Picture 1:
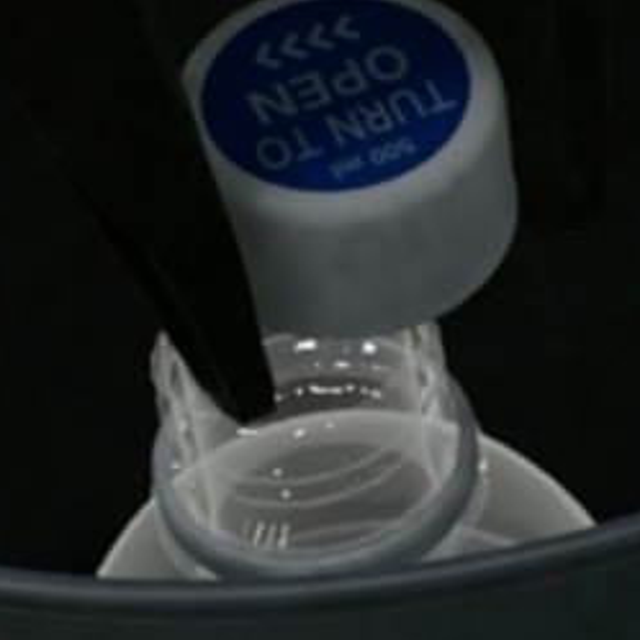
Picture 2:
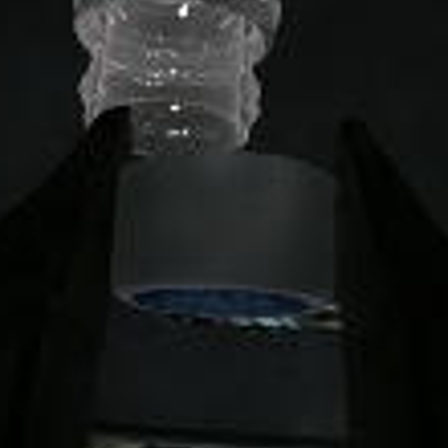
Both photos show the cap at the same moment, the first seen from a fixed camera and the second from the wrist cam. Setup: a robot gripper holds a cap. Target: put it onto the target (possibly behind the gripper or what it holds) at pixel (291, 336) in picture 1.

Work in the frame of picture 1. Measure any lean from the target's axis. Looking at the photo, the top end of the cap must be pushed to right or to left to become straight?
left
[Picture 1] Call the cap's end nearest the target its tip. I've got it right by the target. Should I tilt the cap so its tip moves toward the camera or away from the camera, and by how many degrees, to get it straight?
Tip toward the camera, 4°
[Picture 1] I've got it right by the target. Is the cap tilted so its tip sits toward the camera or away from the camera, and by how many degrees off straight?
Tip away from the camera, 4°
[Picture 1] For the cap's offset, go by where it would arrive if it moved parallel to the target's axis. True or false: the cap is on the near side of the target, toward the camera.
False
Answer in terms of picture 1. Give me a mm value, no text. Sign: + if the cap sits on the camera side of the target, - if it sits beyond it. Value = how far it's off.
-6.3
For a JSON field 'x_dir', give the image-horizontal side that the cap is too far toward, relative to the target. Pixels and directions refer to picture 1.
right
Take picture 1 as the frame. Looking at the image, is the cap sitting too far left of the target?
No
